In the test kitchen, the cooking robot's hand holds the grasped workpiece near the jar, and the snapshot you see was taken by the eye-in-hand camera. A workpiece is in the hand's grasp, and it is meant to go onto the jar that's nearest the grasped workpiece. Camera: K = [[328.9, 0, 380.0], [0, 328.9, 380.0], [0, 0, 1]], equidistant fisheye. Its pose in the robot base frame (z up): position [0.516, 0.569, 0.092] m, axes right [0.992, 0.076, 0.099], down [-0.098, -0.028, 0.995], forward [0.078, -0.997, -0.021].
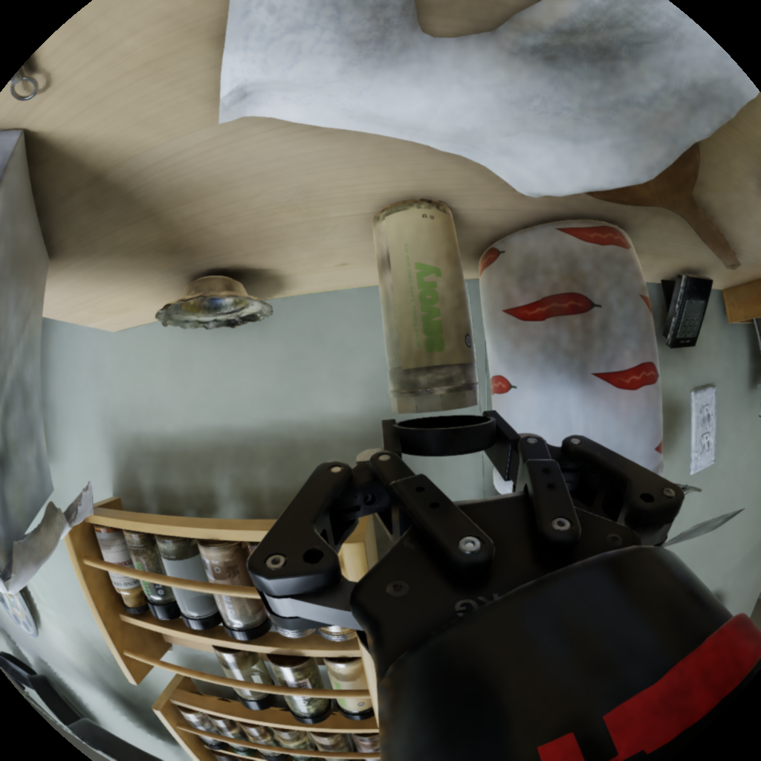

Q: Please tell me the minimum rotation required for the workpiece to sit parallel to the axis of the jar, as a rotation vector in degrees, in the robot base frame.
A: [-1, 2, 0]
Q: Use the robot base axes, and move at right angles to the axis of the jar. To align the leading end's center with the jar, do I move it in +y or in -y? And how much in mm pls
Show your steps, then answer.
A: Move right ≈ -3.6 mm, along [0.97, 0.24, 0.00]
Move away from the camera ≈ 7.5 mm, along [0.24, -0.97, 0.00]
y: -3.6 × 0.24 + 7.5 × -0.97 = -8.1 mm
Answer: -y, 8.1 mm
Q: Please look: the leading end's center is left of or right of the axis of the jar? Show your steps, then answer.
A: Leading end at (443, 421), jar at (435, 407)
Gap along the axis ≈ 6.3 mm
Pushed straight on, it lands at (442, 408)
Its miss has a component of 7.3 px right
Scale that way ≈ 2.01 px/mm
Offset = 7.3 / 2.01 = 3.6 mm
Answer: Right
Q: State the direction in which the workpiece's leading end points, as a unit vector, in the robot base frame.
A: [0.04, 0.01, -1.00]
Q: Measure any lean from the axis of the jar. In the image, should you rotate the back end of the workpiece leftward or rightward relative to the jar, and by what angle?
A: Rightward, 2°
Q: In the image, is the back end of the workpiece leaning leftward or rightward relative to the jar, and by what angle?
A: Leftward, 2°
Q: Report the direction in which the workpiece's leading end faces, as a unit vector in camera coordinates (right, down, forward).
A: [-0.06, -1.00, 0.01]
